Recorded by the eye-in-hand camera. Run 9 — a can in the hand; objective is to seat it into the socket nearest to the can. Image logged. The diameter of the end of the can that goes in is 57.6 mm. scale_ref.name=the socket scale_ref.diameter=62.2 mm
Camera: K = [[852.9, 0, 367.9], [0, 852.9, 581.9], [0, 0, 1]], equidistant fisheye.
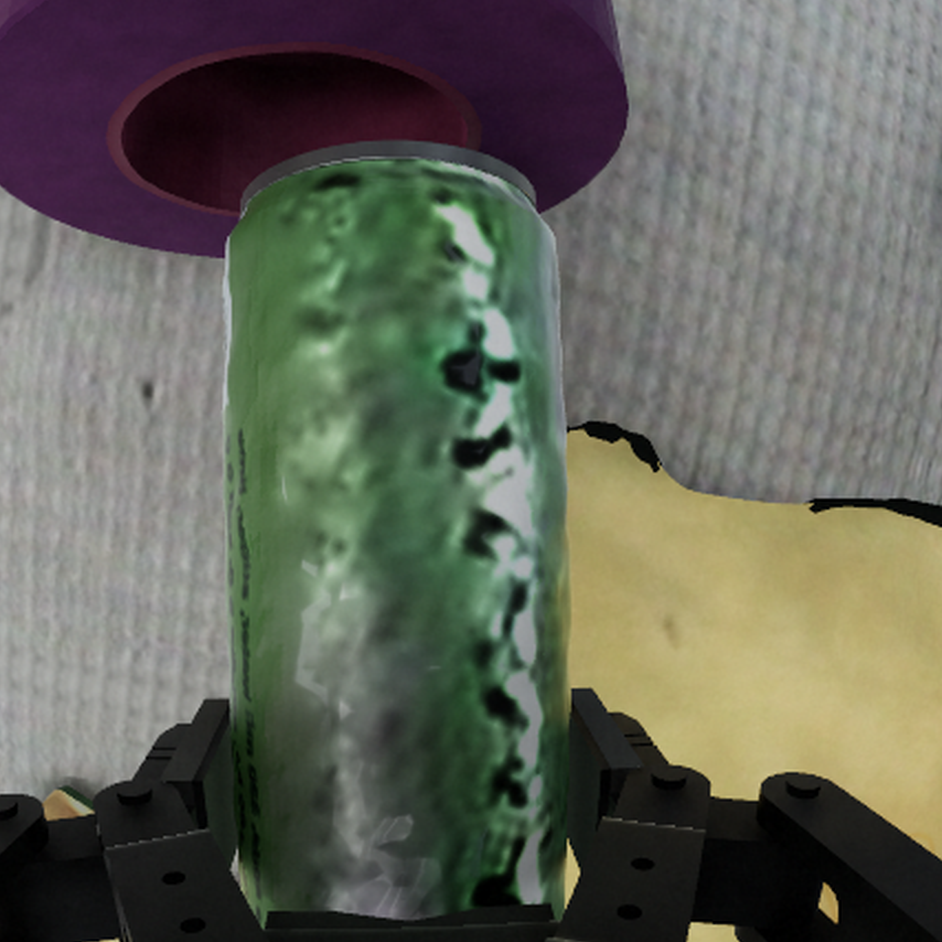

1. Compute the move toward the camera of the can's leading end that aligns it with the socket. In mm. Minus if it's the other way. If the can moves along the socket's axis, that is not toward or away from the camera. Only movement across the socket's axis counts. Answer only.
0
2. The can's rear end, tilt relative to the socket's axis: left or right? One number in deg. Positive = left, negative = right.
0
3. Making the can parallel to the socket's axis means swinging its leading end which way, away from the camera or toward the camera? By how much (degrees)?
1° away
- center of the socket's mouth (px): (294, 147)
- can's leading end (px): (388, 206)
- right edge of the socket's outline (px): (466, 148)
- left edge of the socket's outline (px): (125, 158)
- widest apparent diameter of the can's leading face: 294 px
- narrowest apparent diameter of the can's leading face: 117 px
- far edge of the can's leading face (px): (381, 256)
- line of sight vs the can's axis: 66°
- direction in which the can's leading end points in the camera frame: [-0.02, -1.00, -0.03]
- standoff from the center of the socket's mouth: 12 mm
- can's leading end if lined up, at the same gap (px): (293, 207)
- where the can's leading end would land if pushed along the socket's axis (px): (386, 146)
